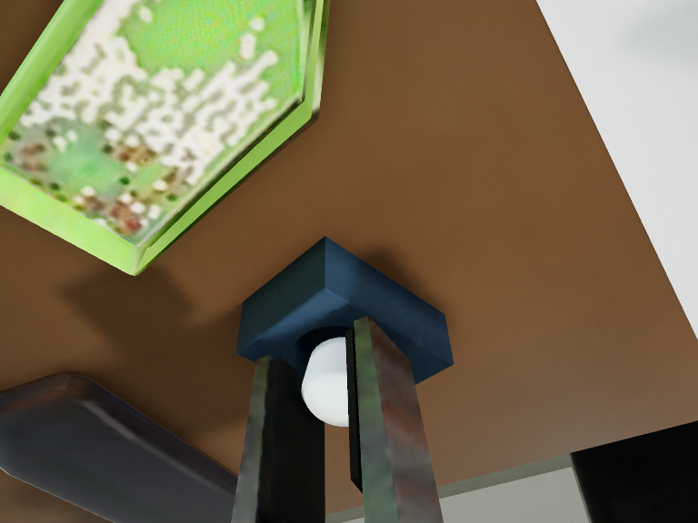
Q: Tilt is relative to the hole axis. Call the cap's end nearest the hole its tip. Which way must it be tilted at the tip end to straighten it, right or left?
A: left
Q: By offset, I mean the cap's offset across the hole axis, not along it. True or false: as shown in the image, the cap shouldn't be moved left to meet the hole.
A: False
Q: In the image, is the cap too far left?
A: No
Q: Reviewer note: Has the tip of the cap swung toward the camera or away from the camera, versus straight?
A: The tip has swung 16° away from the camera.
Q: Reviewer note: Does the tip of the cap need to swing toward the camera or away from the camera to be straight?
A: The tip needs to swing 16° toward the camera.
